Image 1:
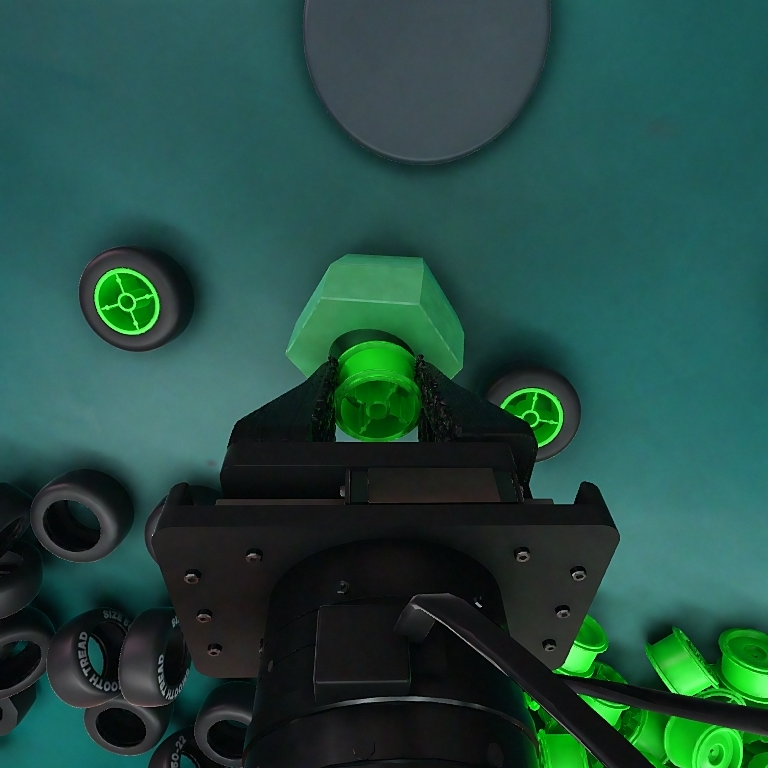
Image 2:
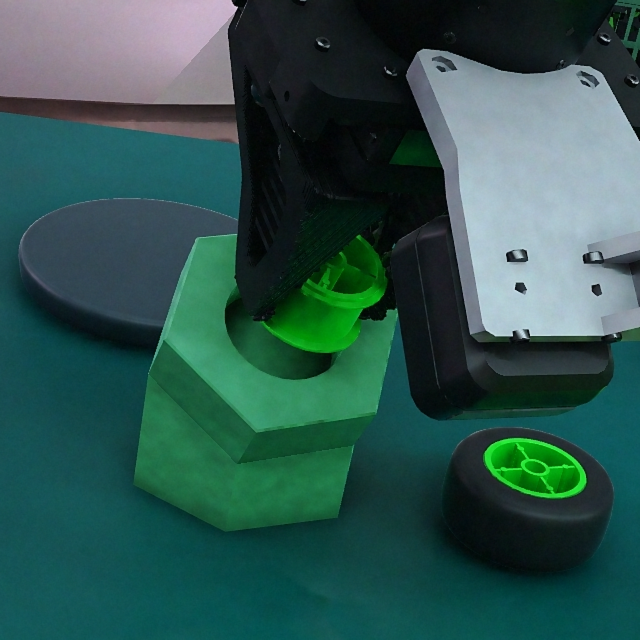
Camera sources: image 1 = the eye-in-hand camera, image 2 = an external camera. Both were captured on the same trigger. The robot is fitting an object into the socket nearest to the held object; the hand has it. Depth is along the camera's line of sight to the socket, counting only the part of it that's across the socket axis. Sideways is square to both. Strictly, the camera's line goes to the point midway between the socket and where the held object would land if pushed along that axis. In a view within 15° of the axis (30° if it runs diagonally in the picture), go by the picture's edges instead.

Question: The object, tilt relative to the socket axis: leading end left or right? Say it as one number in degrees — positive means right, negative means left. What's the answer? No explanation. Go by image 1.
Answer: -8

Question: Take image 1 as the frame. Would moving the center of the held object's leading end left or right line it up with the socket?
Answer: left

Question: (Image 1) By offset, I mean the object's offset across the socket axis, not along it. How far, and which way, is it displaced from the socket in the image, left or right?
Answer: 2.6 mm right

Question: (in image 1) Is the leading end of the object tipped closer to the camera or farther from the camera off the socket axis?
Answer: farther

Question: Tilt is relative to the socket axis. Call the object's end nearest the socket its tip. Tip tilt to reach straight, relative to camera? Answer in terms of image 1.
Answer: 12° toward the camera.
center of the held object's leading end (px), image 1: (376, 375)
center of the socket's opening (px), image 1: (372, 362)
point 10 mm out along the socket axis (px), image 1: (368, 380)
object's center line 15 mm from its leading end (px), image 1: (377, 399)
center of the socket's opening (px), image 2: (285, 323)
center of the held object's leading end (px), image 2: (301, 310)
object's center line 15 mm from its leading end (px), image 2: (322, 273)
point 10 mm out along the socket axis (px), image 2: (296, 306)
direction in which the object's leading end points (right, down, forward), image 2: [-0.39, 0.66, 0.64]
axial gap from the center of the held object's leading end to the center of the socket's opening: 7.3 mm
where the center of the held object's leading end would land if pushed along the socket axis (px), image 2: (294, 322)
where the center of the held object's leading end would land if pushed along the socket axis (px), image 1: (378, 362)
